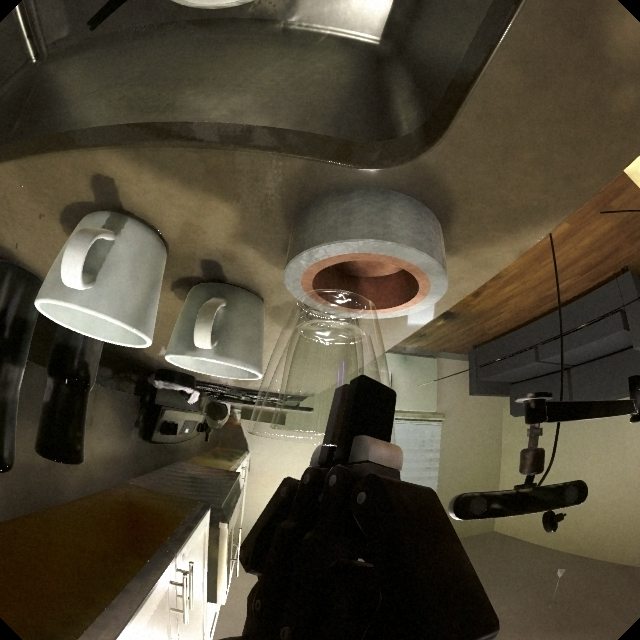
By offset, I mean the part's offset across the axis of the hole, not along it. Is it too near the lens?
No
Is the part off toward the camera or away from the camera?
away from the camera
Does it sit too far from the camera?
Yes.
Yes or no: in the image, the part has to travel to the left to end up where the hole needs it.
No
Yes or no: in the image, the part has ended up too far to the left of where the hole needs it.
Yes
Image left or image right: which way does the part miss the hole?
Image left
